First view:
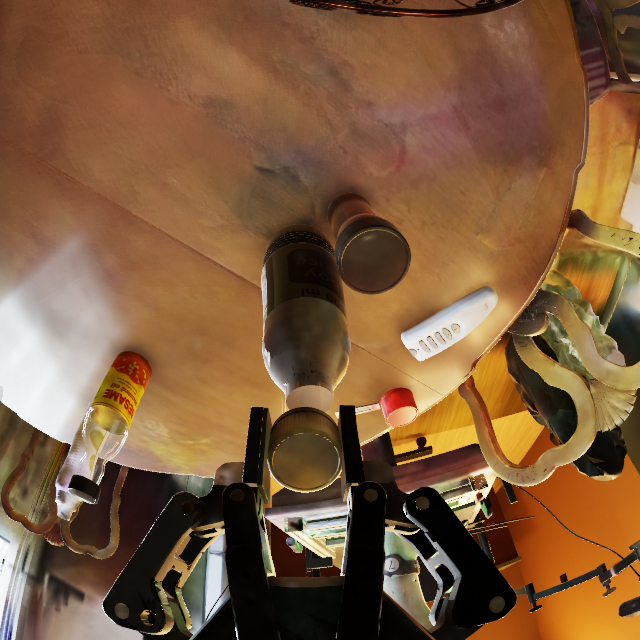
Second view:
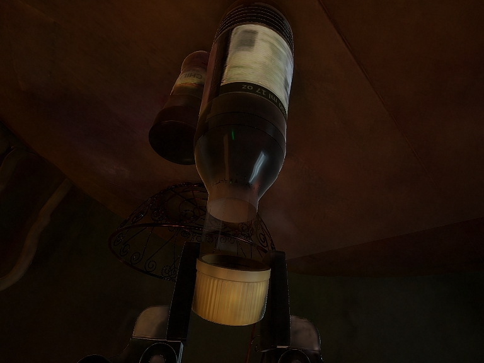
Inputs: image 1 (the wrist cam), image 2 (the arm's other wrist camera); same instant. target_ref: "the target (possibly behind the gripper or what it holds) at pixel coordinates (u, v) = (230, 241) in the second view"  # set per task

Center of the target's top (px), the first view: (309, 424)
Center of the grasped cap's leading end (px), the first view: (304, 439)
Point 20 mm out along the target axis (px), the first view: (311, 459)
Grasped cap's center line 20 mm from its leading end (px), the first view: (305, 462)
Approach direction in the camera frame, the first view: [-0.07, -0.58, 0.81]
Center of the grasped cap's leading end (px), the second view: (233, 261)
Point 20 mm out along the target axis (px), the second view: (225, 286)
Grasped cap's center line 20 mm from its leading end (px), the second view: (227, 308)
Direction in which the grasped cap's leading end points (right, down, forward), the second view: [0.14, -0.98, 0.14]
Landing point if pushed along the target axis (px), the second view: (235, 241)
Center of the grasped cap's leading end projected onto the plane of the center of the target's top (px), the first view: (304, 424)

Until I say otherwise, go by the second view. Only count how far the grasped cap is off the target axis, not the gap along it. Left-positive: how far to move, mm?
3 mm

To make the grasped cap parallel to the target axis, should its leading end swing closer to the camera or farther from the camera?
Farther

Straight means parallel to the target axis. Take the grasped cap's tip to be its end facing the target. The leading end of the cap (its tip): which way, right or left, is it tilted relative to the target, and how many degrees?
Right, 2°

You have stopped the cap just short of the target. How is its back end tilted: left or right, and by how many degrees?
Left, 2°

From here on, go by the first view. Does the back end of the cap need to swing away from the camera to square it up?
Yes
